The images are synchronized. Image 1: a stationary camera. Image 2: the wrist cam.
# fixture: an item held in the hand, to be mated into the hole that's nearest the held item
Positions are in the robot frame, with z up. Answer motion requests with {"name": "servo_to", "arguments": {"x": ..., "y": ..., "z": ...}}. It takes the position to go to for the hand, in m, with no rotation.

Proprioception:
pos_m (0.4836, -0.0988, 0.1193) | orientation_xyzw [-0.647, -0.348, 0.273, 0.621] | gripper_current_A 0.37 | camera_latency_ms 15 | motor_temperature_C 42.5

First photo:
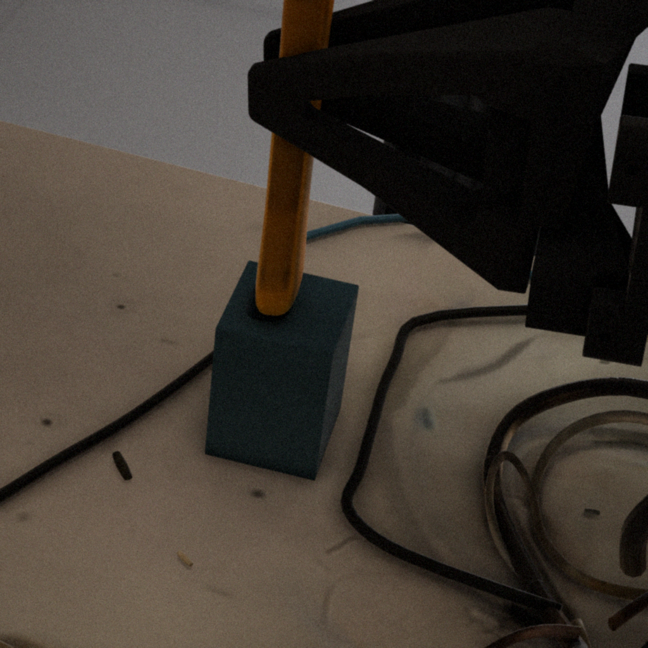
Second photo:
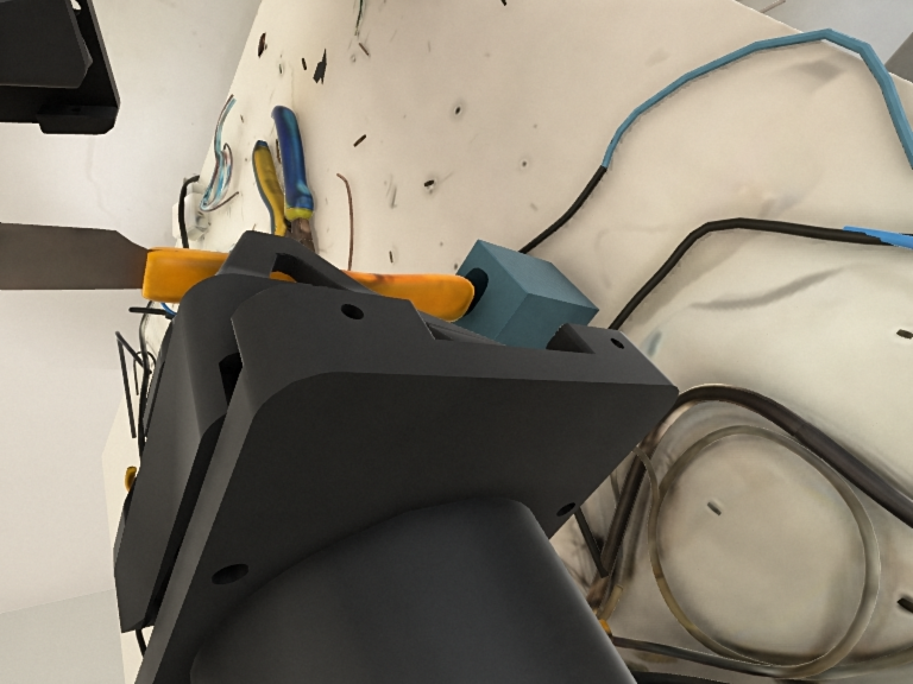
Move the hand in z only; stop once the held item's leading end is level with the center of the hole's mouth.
{"name": "servo_to", "arguments": {"x": 0.4836, "y": -0.0988, "z": 0.1180}}
